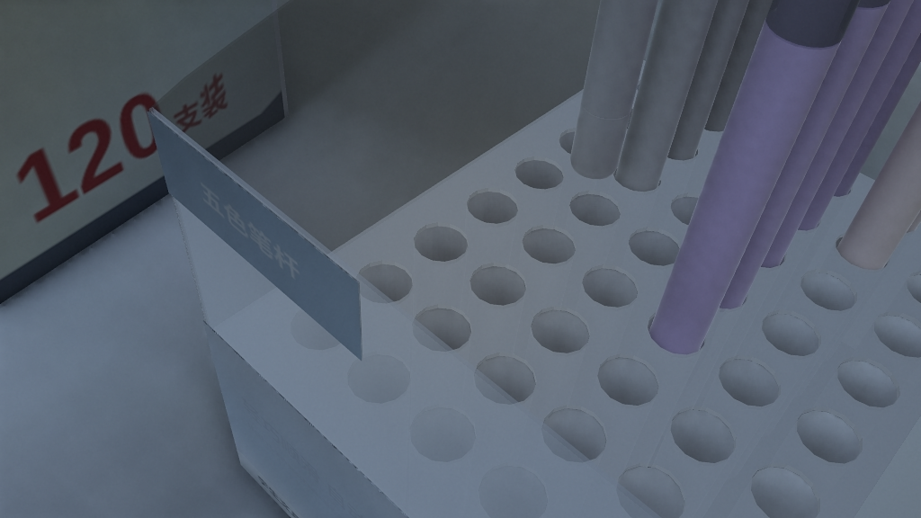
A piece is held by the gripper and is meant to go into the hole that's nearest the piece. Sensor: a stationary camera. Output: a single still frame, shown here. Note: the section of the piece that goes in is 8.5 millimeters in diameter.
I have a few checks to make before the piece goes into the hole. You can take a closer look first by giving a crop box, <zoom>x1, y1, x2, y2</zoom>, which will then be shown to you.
<zoom>490, 50, 720, 280</zoom>
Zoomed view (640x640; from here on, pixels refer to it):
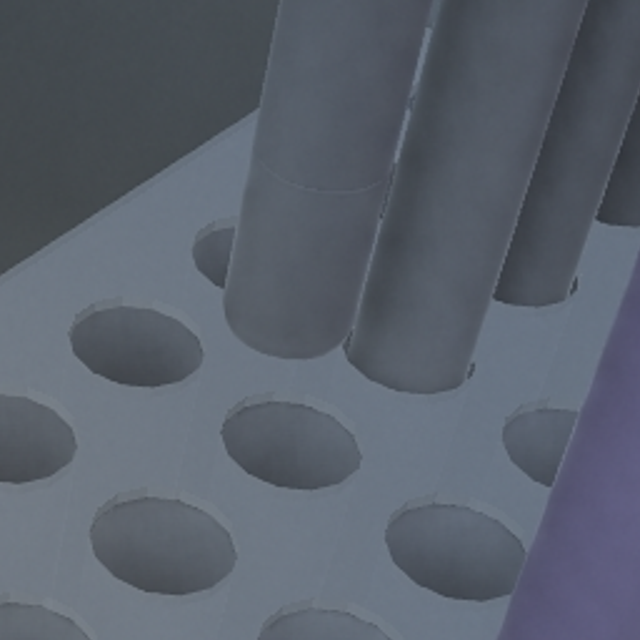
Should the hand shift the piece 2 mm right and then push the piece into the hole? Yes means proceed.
No. Tilt the piece's upper end 3° to the near side, pivoting on its bottom. Then make that move, and slide it straight in.
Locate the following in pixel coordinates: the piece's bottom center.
(284, 327)
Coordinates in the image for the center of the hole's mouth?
(292, 439)
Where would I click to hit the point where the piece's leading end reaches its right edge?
(350, 341)
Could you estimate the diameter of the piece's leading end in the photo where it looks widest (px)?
132 px
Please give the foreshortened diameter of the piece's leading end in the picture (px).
77 px
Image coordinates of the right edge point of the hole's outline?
(363, 455)
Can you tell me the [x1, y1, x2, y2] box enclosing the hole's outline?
[220, 391, 363, 489]
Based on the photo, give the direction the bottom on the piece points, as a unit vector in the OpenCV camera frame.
[-0.07, 0.72, 0.69]
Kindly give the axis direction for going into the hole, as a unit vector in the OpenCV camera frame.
[-0.06, 0.68, 0.73]
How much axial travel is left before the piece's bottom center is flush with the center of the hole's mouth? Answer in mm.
10 mm
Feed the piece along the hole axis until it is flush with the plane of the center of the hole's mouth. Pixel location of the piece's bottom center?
(259, 436)
